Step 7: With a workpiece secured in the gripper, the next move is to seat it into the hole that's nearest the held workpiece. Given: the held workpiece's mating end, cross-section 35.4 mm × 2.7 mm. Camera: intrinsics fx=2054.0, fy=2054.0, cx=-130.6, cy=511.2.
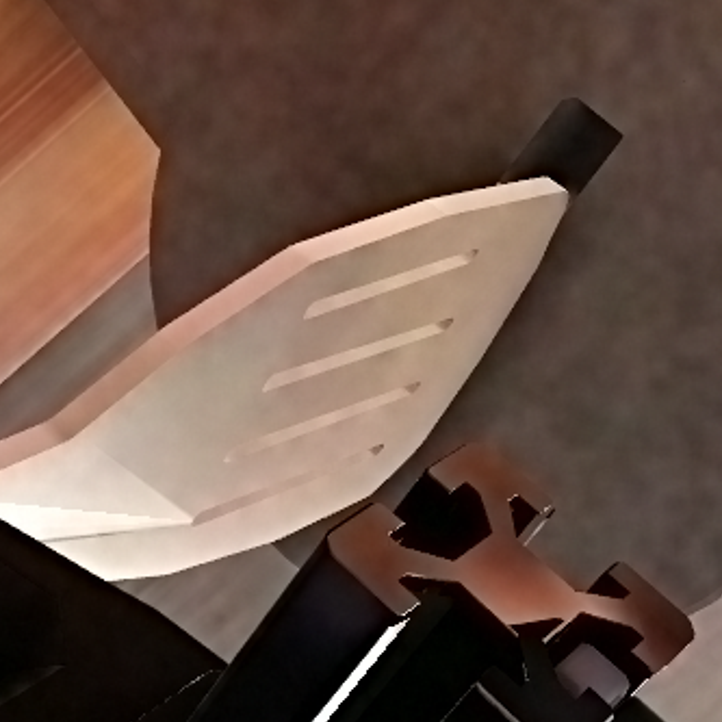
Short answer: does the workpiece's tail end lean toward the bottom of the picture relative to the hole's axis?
No
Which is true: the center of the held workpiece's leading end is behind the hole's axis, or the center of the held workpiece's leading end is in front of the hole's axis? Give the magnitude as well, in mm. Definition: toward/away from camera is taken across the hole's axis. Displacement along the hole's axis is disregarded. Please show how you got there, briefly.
Leading end at (484, 332), hole at (465, 283)
Gap along the axis ≈ 0.5 mm
Pushed straight in, it lands at (486, 331)
Its miss has a component of 3.0 px toward the viewer
Scale that way ≈ 10.02 px/mm
Offset = 3.0 / 10.02 = 0.3 mm
Answer: 0.3 mm in front
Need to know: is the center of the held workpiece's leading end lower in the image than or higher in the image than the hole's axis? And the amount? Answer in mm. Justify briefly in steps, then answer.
Leading end at (484, 332), hole at (465, 283)
Gap along the axis ≈ 0.5 mm
Pushed straight in, it lands at (486, 331)
Its miss has a component of 52.5 px toward the bottom of the picture
Scale that way ≈ 10.94 px/mm
Offset = 52.5 / 10.94 = 4.8 mm
Answer: 4.8 mm lower
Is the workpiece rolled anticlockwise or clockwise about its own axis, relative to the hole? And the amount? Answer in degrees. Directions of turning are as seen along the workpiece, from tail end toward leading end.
6 degrees anticlockwise
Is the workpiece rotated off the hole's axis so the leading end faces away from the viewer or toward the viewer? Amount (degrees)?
1 degree toward
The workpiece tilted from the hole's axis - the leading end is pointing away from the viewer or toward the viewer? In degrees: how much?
1 degree toward
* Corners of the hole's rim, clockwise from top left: (567, 88), (624, 135), (374, 457), (327, 412)
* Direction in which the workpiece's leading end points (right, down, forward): [0.70, -0.22, 0.68]
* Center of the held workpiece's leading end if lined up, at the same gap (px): (462, 284)
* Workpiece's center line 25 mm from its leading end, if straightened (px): (341, 388)
